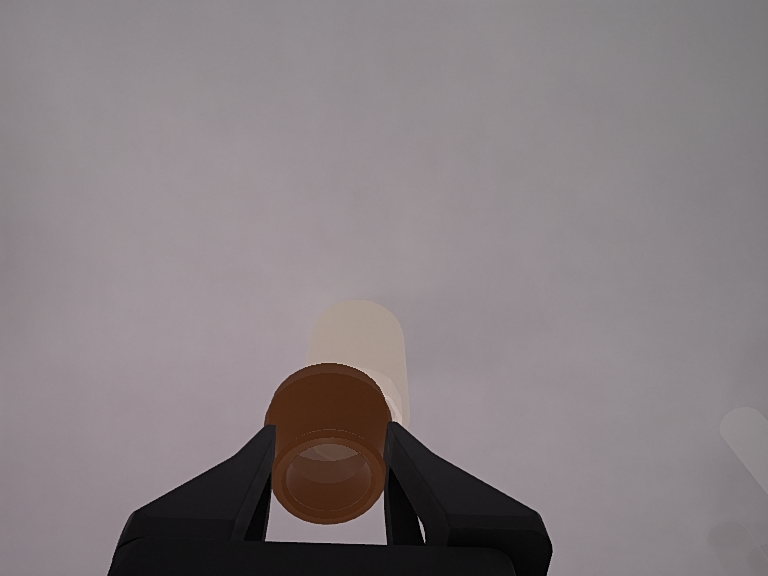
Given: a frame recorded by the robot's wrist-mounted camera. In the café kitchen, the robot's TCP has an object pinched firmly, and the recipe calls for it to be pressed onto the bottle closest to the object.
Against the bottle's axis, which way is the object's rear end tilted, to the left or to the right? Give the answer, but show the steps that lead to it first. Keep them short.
Leading end at [328, 413]
30 mm back along its center line: [328, 473]
If it were straight, that would be at [322, 472]
The difference has a component of 6.9 px to the right
At about 3.46 px/mm, that's 6.9 / 3.46 = 2.0 mm
Its rear end leans asin(2.0 / 30) = 4° that way, so its leading end points to the left
Final answer: Right
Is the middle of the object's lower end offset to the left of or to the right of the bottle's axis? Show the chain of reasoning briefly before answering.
Leading end at [328, 413], bottle at [352, 425]
Gap along the axis ≈ 10.5 mm
Pushed straight on, it lands at [330, 396]
Its miss has a component of 24.5 px to the left
Scale that way ≈ 2.88 px/mm
Offset = 24.5 / 2.88 = 8.5 mm
Final answer: Left
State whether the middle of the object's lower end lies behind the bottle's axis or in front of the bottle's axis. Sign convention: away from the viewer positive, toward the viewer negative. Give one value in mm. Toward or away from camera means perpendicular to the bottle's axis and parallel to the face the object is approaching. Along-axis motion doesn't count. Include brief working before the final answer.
Leading end at [328, 413], bottle at [352, 425]
Gap along the axis ≈ 10.5 mm
Pushed straight on, it lands at [330, 396]
Its miss has a component of 27.9 px toward the viewer
Scale that way ≈ 2.43 px/mm
Offset = 27.9 / 2.43 = 11.5 mm
Final answer: -11.5
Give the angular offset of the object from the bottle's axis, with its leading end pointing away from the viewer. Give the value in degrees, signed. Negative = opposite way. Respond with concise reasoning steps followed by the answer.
If it were straight, the object would be seen about 34° from end-on
It's seen about 35° from end-on
Its rear end leans 35 - 34 = 1° away from the viewer, so its leading end points toward the viewer
Final answer: -1
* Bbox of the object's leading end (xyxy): [270, 363, 386, 460]
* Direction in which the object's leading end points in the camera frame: [-0.08, -0.41, 0.91]
